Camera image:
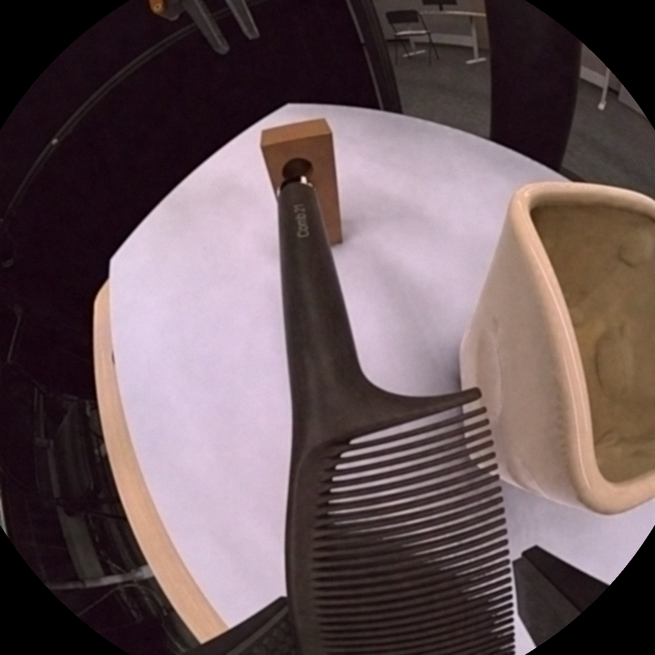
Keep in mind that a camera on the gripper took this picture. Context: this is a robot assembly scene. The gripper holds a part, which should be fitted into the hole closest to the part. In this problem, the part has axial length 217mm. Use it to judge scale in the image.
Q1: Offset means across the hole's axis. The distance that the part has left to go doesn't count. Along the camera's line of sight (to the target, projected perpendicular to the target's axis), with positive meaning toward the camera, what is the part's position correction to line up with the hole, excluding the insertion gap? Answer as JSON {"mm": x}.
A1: {"mm": -7.2}
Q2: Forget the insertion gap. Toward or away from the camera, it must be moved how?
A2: Away from the camera
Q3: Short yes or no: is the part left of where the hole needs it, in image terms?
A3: Yes
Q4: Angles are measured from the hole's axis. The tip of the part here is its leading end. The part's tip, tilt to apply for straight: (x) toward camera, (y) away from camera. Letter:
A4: x
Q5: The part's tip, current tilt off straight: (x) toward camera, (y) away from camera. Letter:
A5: y
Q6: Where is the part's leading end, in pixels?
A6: [296, 190]
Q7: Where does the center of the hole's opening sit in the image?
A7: [297, 171]
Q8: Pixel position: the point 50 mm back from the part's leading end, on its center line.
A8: [305, 256]
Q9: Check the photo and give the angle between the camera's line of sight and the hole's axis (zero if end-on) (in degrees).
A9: 29 degrees
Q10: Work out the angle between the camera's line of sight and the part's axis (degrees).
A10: 28 degrees
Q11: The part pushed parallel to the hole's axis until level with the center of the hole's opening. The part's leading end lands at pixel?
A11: [292, 162]
